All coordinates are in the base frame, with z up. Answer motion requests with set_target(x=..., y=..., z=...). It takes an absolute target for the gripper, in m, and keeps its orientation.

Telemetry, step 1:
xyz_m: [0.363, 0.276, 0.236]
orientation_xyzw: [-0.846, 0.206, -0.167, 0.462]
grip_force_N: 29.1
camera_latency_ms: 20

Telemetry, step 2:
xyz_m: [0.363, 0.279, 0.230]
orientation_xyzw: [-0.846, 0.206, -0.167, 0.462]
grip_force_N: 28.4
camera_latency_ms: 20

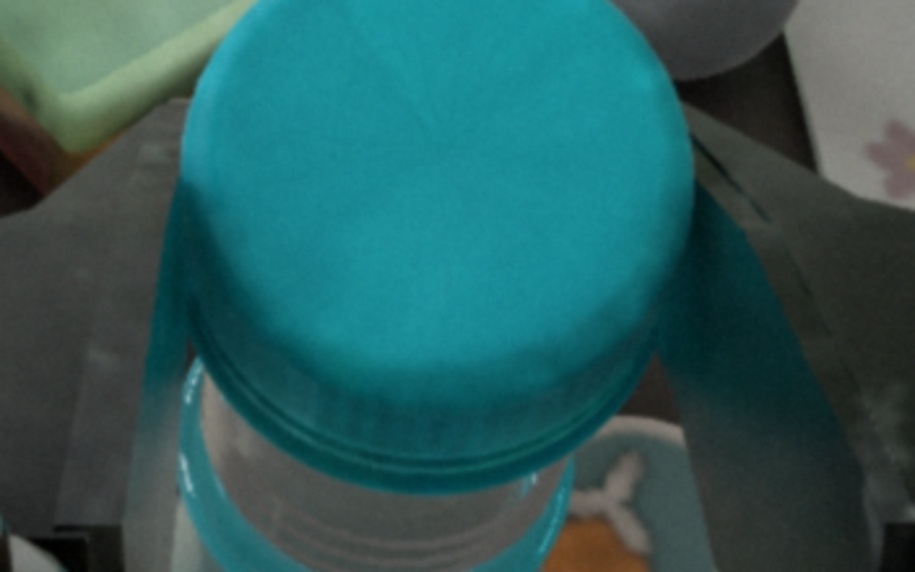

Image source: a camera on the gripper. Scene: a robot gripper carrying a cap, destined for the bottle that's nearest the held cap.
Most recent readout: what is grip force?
28.4 N

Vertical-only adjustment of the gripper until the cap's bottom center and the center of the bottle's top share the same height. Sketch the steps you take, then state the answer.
Now at [0.363, 0.279, 0.230]
Move by [0.000, 0.000, -0.006]
x: 0.363 + 0.000 = 0.363
y: 0.279 + 0.000 = 0.279
z: 0.230 - 0.006 = 0.224
Final answer: set_target(x=0.363, y=0.279, z=0.224)

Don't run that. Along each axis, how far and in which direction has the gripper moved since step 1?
[0.000, 0.003, -0.006]

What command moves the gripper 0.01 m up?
set_target(x=0.363, y=0.279, z=0.240)
